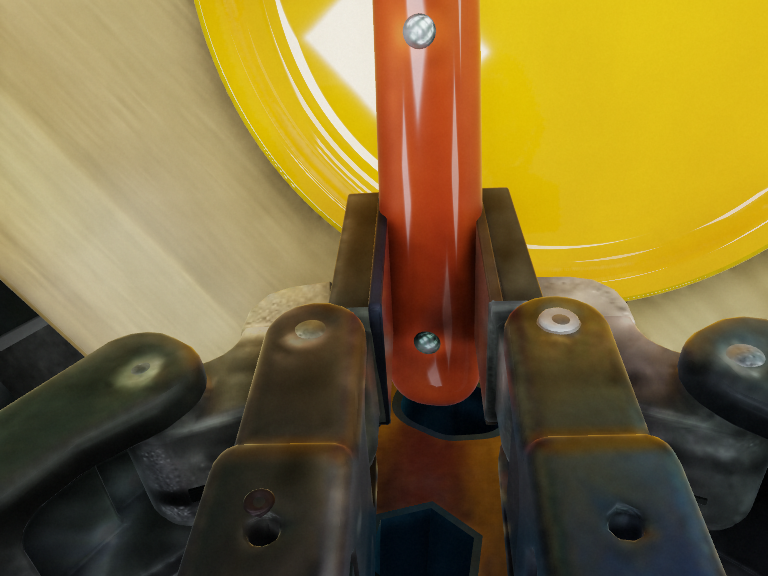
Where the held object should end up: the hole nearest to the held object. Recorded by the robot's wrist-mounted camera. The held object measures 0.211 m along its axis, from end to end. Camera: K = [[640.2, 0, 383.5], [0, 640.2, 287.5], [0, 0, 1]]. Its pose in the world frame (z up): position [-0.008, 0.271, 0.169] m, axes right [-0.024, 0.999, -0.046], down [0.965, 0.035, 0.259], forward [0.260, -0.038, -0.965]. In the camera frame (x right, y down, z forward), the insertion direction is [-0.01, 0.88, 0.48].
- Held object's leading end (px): (435, 398)
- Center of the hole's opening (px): (452, 406)
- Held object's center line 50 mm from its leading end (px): (427, 140)
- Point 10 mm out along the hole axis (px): (456, 363)
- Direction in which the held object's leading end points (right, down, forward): [0.06, 0.88, 0.47]
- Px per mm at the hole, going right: 5.2
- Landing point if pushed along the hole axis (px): (435, 405)

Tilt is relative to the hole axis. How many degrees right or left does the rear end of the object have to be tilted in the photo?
4° right.

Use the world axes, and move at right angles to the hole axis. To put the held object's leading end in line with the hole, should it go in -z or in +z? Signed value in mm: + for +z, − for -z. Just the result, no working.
0.1

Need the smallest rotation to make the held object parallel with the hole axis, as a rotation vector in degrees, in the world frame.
[-1, 1, -4]

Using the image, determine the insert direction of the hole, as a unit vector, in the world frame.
[0.97, 0.00, -0.24]

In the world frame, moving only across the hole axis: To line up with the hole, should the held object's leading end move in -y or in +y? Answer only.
+y
